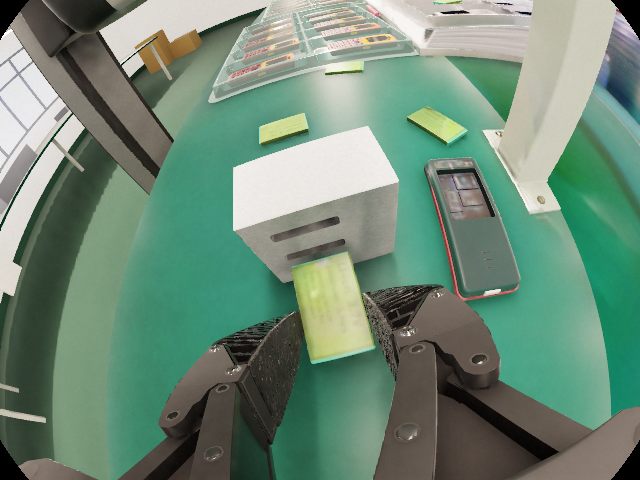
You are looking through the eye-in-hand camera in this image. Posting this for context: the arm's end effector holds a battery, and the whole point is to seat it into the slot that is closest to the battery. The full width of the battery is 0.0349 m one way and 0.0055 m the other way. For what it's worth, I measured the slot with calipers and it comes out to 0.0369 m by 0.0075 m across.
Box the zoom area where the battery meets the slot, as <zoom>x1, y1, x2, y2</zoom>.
<zoom>240, 210, 460, 430</zoom>
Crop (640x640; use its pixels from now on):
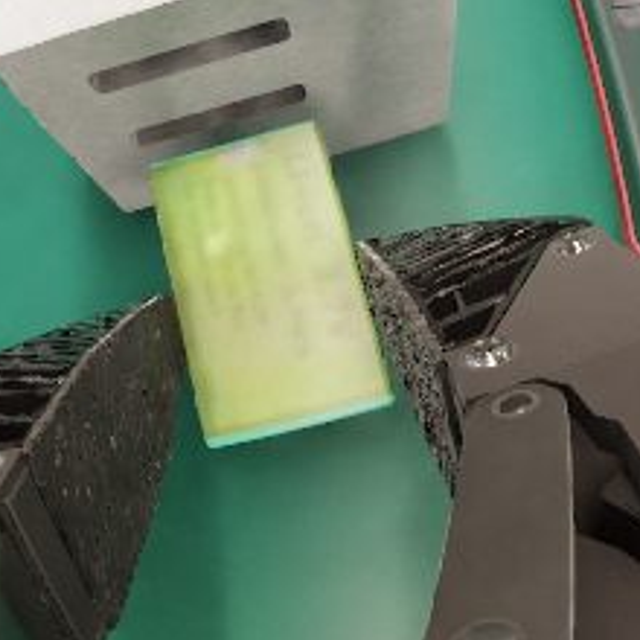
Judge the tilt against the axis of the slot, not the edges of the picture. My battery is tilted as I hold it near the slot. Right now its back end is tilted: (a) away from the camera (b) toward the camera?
a
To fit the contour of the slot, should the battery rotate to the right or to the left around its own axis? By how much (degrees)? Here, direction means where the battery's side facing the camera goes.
0 deg
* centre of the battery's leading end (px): (233, 145)
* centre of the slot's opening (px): (217, 116)
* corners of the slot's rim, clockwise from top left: (126, 133), (303, 82), (307, 99), (137, 148)
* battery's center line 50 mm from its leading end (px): (294, 395)
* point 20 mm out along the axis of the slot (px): (238, 205)
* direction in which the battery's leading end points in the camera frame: [-0.22, -0.88, 0.43]
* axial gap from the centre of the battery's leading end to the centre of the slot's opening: 7 mm
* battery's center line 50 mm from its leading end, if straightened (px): (291, 394)
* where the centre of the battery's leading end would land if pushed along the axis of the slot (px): (225, 114)
